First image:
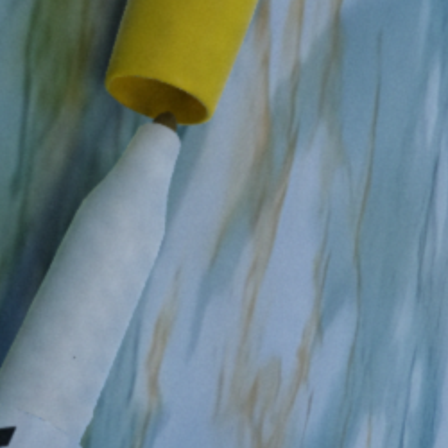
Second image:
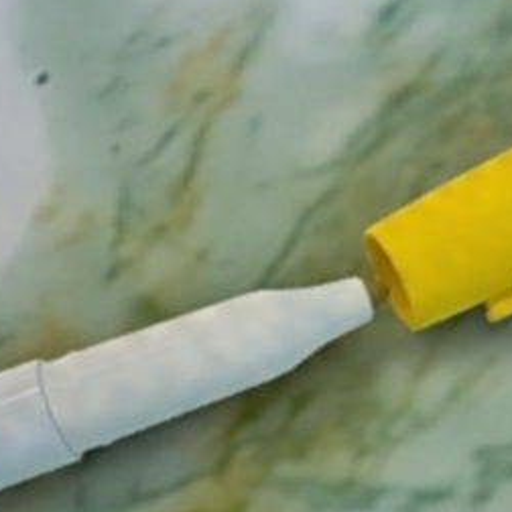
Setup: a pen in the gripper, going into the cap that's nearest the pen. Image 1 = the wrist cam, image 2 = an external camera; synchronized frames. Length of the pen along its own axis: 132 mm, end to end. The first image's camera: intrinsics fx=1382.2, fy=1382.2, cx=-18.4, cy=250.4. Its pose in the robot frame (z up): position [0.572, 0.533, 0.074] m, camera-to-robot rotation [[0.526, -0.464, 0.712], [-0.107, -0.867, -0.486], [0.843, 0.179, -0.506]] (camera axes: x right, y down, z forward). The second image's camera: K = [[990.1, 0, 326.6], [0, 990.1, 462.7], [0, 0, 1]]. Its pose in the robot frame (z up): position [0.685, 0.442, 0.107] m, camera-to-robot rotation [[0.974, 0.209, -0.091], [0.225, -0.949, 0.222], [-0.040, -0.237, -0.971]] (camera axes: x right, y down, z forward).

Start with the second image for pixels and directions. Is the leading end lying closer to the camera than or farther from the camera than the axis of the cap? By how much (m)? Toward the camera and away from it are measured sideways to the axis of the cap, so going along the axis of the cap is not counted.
closer, 0.001 m
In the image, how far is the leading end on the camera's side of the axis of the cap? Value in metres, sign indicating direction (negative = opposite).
0.001
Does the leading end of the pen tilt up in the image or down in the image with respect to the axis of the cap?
down
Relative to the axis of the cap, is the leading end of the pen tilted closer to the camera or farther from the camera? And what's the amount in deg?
closer, 4°
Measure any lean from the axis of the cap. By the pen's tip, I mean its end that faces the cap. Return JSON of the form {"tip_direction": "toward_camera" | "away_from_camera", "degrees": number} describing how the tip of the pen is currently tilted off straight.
{"tip_direction": "toward_camera", "degrees": 4}
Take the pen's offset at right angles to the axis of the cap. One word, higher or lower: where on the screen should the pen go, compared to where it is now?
higher
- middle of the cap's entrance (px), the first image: [157, 100]
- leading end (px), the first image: [170, 113]
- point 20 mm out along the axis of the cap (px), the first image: [88, 299]
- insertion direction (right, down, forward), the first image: [0.34, -0.92, 0.22]
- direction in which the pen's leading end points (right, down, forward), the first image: [0.41, -0.85, 0.32]
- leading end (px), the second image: [389, 288]
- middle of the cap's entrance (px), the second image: [389, 281]
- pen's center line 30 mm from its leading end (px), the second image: [87, 399]
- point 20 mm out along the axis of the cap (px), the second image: [202, 377]
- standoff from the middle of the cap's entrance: 0.001 m
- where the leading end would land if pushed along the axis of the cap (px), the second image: [395, 285]
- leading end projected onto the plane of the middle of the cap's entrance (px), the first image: [172, 107]
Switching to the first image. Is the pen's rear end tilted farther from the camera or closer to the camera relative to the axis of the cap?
closer
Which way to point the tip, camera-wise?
Toward the camera.
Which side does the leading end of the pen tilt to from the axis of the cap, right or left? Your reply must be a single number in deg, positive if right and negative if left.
5
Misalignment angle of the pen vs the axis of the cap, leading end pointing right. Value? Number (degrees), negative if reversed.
5
